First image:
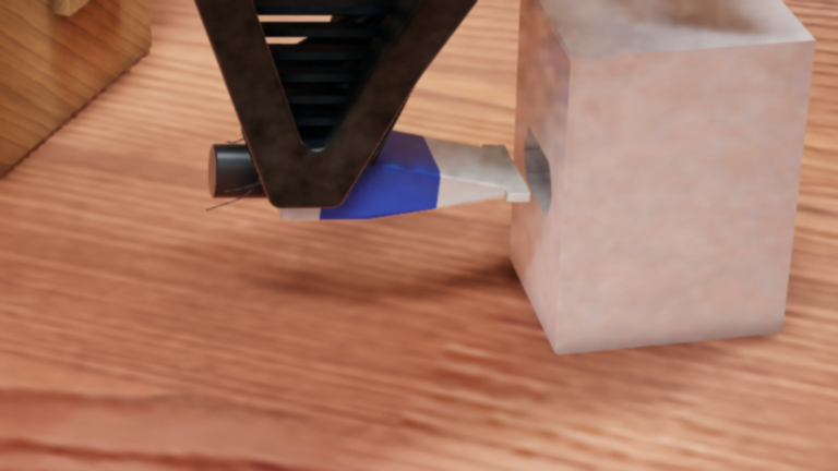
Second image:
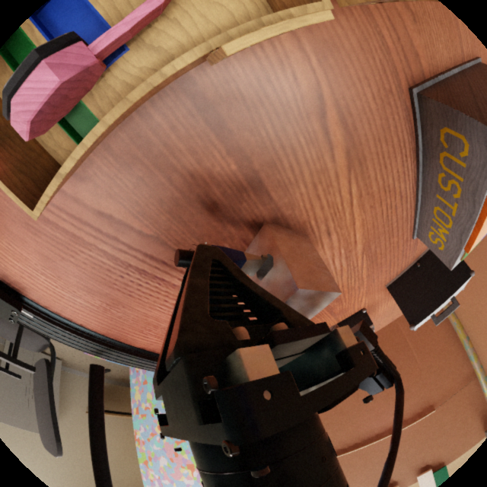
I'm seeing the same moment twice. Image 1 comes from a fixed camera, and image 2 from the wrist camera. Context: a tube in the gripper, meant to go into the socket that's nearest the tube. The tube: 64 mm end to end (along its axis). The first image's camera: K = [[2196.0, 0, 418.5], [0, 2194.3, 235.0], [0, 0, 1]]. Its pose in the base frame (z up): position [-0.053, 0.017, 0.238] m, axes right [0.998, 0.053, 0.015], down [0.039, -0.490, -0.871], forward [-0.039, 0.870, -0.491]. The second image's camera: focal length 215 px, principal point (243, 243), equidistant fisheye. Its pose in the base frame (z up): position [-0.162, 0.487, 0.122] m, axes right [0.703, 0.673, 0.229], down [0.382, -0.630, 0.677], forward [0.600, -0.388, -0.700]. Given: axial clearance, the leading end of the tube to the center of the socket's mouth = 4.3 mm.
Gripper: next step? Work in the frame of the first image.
Tilt the tube's tail end 4.8° down in the image and 3.5° farther from the camera, pivoting on its leading end. Then push it straight in.
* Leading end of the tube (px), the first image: (517, 172)
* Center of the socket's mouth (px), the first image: (537, 171)
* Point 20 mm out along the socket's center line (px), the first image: (443, 179)
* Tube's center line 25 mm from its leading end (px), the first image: (400, 172)
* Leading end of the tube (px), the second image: (260, 266)
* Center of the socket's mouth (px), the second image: (264, 267)
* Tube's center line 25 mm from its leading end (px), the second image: (231, 263)
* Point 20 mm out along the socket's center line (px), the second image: (242, 262)
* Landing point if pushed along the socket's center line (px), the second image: (264, 266)
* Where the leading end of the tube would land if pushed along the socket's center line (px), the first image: (537, 171)
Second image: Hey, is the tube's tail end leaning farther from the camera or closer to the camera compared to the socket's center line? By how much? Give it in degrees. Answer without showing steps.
3.9° closer
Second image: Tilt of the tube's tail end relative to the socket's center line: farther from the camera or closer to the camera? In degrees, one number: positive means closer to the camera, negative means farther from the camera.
+3.9
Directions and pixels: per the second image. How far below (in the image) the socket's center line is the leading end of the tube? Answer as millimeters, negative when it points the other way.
0
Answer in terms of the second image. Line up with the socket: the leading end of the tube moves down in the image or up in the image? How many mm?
0 mm
